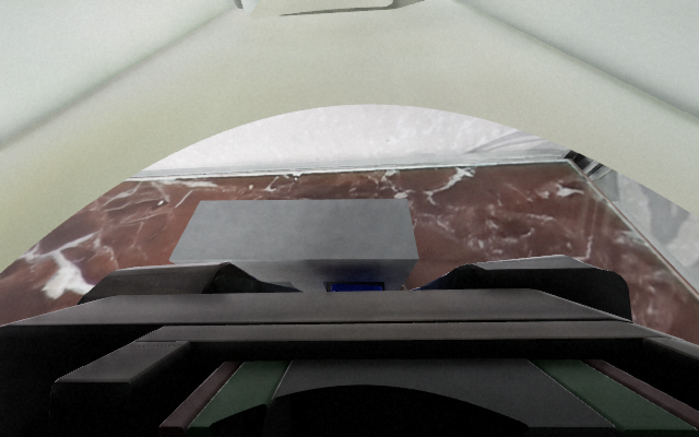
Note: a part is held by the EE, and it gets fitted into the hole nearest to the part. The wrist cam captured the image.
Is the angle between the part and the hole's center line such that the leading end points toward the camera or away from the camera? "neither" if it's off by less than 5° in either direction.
neither
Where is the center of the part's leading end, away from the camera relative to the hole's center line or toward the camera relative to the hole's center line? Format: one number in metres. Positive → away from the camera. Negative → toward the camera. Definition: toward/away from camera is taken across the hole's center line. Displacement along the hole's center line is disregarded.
-0.002
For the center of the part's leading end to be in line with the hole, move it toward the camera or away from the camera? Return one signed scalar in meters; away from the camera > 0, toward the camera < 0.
0.002
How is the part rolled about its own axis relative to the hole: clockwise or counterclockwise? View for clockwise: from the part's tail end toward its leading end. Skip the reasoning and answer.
Clockwise
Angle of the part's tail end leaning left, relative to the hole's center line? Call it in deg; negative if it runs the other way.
0
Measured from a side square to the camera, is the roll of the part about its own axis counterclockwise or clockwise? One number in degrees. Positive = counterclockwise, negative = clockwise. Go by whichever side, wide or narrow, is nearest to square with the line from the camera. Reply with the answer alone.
-10
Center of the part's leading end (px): (356, 287)
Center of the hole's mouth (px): (355, 286)
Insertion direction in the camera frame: [0.01, -0.82, 0.57]
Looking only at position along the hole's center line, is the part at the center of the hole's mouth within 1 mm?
Yes
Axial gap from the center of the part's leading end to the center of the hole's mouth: 0.001 m
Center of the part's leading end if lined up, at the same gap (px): (355, 288)
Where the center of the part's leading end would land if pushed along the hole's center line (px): (356, 286)
